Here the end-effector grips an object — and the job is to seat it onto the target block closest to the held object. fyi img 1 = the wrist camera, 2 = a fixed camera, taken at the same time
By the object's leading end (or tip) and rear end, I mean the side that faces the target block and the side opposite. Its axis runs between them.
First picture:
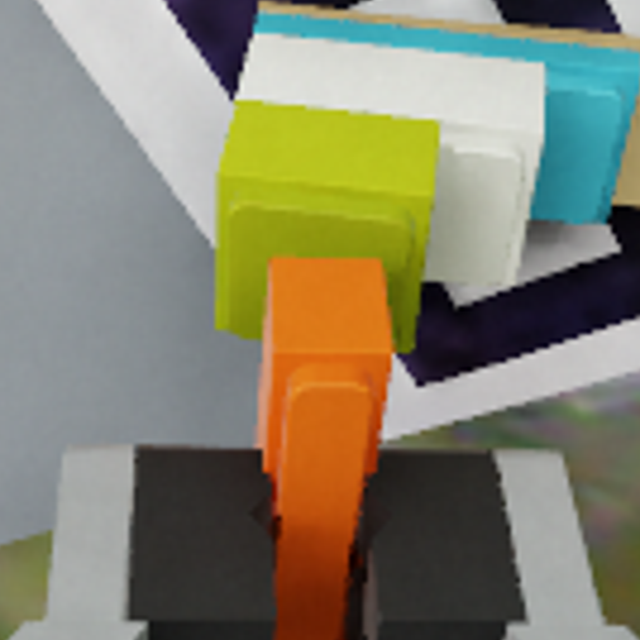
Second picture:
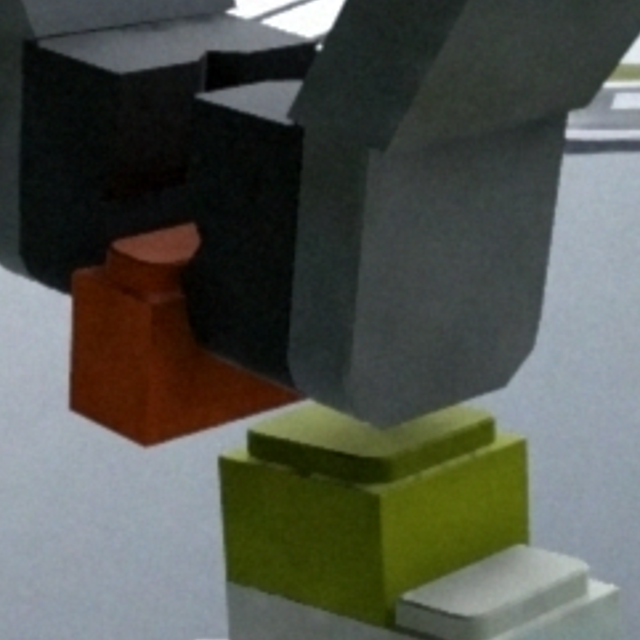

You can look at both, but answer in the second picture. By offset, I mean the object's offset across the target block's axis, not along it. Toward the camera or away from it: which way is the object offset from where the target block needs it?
Toward
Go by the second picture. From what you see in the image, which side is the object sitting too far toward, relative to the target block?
The left
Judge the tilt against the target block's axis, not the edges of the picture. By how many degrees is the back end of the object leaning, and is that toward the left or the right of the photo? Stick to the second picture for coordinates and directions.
7°, toward the right.
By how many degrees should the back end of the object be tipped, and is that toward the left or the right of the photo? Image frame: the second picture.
7°, toward the left.
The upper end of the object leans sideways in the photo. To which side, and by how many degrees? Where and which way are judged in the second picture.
Right, 7°
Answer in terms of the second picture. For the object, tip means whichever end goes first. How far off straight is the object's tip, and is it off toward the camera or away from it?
6°, away from the camera
